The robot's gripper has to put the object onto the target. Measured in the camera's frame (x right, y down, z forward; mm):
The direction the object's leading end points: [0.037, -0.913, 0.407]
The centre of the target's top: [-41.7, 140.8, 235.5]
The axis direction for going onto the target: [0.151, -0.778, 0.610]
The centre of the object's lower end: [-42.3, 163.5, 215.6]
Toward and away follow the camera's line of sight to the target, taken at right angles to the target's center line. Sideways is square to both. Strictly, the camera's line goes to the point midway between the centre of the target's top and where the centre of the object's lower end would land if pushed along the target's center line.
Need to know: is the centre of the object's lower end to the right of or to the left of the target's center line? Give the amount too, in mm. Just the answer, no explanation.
3.6 mm right
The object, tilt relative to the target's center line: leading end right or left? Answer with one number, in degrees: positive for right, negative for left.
-8
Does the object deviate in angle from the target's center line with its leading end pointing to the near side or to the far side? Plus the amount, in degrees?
13° to the near side
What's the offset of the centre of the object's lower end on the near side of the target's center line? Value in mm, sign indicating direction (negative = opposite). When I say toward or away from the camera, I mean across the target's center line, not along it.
+2.3
